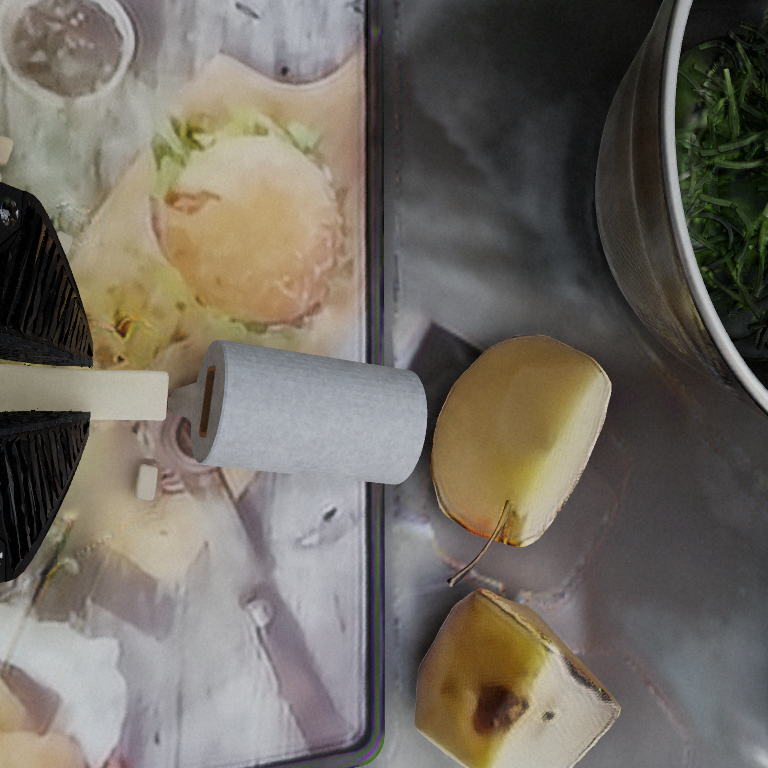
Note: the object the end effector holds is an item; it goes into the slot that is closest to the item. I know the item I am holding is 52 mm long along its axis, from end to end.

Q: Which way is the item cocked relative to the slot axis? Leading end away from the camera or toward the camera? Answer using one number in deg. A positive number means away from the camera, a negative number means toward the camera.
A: -2
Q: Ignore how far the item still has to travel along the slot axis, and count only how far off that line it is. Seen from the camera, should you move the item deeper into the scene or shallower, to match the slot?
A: Shallower
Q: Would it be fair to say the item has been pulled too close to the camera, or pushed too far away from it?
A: pushed
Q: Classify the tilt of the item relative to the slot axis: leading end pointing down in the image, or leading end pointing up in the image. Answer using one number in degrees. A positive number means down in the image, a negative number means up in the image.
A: -6
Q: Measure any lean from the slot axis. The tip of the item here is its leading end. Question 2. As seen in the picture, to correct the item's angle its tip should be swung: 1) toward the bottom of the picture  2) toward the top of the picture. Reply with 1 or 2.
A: 1
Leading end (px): [167, 396]
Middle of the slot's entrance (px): [207, 401]
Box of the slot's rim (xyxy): [199, 370, 214, 432]
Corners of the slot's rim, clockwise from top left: [207, 371], [214, 370], [206, 432], [199, 431]
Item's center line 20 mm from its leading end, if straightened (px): [78, 384]
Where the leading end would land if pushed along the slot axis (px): [205, 401]
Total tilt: 6 degrees
